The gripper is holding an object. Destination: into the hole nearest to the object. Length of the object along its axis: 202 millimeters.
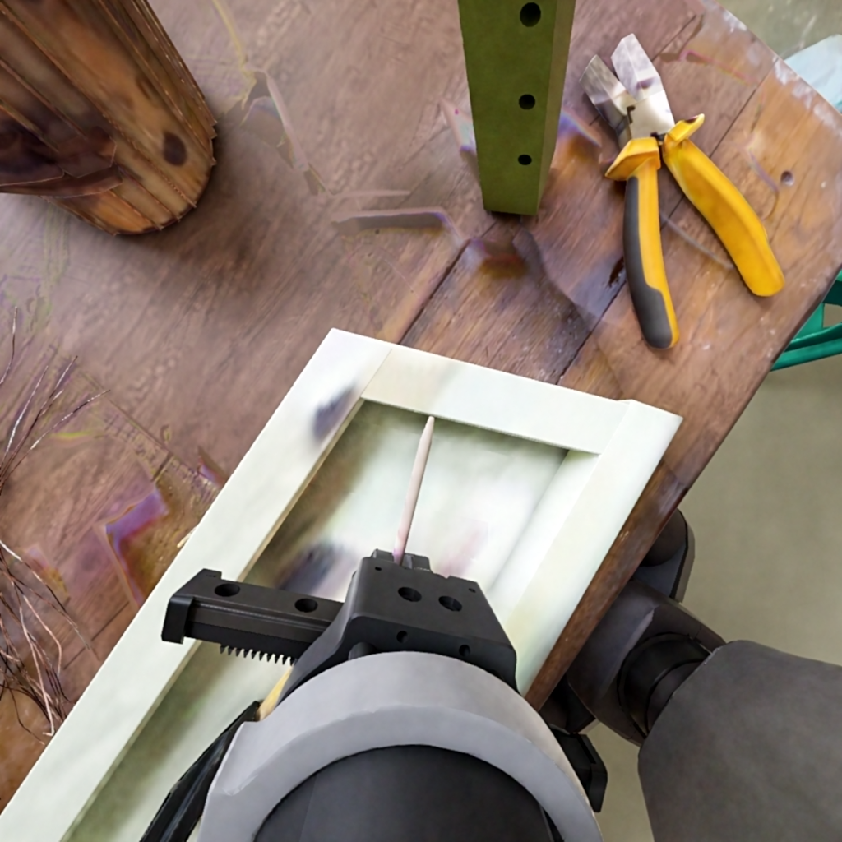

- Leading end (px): (431, 417)
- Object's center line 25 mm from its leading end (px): (419, 469)
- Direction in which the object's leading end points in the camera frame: [0.23, -0.97, -0.07]

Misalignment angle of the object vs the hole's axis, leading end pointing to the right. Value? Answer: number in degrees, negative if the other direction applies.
-3

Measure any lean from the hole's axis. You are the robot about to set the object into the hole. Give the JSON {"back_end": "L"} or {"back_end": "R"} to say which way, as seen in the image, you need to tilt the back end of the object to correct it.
{"back_end": "L"}

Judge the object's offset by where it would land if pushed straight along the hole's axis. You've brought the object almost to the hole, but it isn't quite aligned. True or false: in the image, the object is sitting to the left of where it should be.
True

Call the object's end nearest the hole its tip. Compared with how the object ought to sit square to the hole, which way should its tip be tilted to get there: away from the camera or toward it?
Away from the camera
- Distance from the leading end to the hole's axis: 2 mm
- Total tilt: 5°
